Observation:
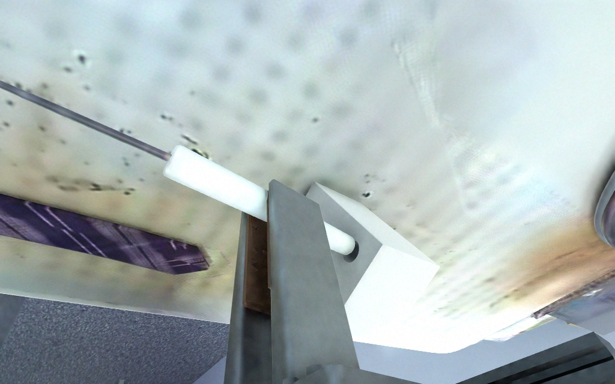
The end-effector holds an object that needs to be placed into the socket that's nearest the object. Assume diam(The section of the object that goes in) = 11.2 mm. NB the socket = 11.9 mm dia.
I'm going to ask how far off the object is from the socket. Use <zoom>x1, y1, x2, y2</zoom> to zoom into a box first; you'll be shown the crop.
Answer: <zoom>300, 200, 400, 300</zoom>
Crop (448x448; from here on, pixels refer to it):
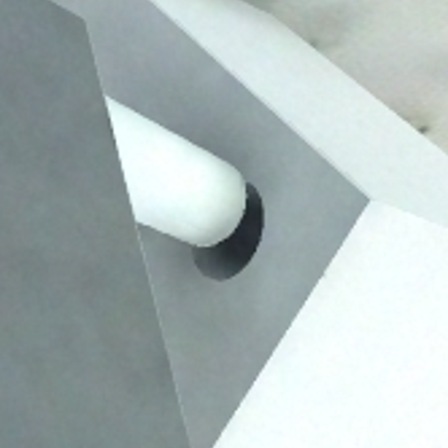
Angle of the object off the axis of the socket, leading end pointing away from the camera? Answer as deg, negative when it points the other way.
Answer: +0.5
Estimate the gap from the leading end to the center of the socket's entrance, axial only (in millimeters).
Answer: 0.3 mm
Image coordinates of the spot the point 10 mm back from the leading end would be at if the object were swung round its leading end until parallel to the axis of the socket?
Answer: (155, 185)
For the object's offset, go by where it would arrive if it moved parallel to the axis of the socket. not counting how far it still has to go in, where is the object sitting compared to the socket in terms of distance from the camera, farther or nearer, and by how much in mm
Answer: farther, 1.8 mm
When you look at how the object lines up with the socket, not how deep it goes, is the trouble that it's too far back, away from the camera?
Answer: Yes
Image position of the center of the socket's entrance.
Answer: (226, 229)
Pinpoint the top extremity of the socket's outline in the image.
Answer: (243, 179)
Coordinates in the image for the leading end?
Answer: (220, 208)
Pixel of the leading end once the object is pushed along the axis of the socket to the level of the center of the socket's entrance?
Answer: (222, 209)
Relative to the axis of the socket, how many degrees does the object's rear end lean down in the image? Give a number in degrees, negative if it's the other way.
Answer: -4.2
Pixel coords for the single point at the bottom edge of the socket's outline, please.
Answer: (209, 279)
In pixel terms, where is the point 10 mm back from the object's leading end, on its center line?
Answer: (158, 179)
